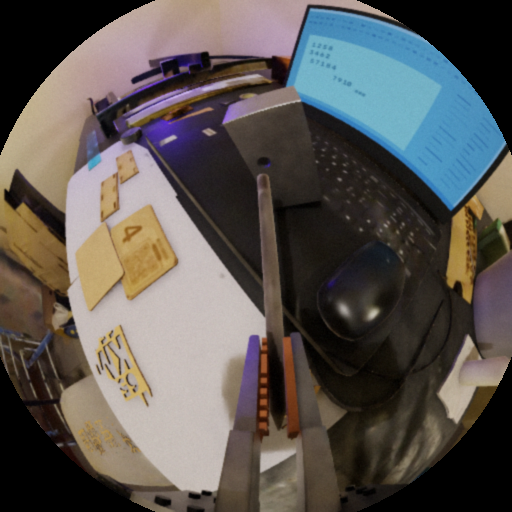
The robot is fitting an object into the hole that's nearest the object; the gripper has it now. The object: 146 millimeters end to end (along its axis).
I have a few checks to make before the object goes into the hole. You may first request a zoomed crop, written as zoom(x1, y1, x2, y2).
zoom(220, 130, 320, 230)
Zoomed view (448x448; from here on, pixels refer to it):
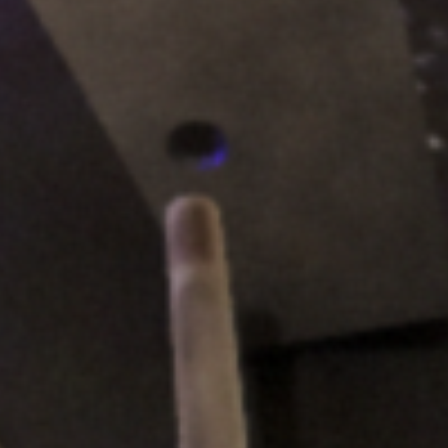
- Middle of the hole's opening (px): (197, 146)
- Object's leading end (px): (192, 214)
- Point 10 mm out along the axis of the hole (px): (196, 185)
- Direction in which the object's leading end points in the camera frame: [-0.04, -0.91, 0.40]
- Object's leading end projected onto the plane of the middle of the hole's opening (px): (192, 146)
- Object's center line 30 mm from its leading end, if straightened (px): (190, 372)
